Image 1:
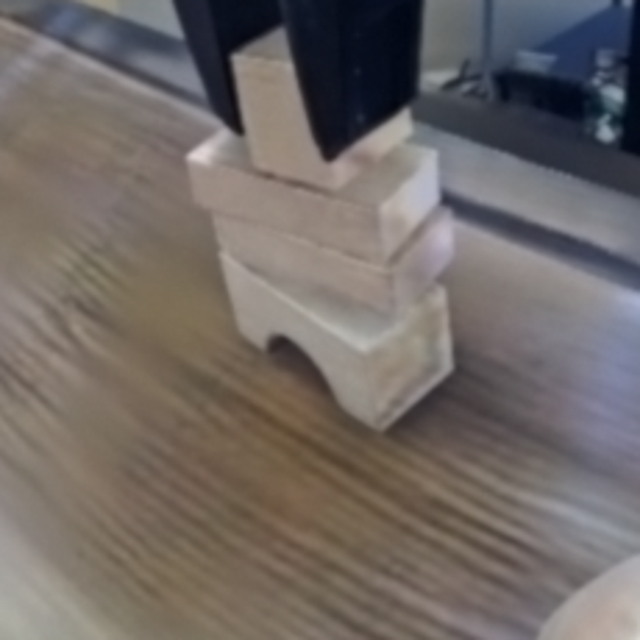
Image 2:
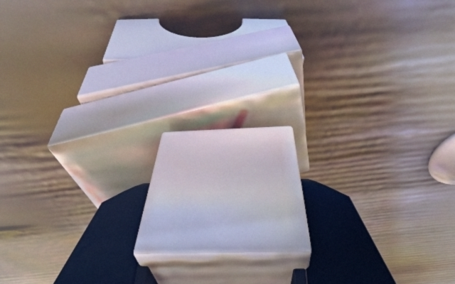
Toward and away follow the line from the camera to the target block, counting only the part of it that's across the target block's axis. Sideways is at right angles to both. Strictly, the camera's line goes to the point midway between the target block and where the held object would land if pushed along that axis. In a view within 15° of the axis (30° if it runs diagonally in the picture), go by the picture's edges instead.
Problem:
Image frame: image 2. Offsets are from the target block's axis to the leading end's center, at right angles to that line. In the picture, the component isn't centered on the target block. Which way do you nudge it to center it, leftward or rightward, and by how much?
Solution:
Leftward, 10.4 mm
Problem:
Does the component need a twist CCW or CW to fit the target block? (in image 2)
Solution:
It needs an 8.0° twist CCW.
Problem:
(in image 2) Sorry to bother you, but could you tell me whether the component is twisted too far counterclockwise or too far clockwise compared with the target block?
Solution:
Clockwise
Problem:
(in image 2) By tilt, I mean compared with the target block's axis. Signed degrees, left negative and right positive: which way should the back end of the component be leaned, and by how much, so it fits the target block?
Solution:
+6.5°
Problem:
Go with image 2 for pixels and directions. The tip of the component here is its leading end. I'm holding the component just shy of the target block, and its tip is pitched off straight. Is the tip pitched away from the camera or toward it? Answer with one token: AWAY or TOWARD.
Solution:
TOWARD
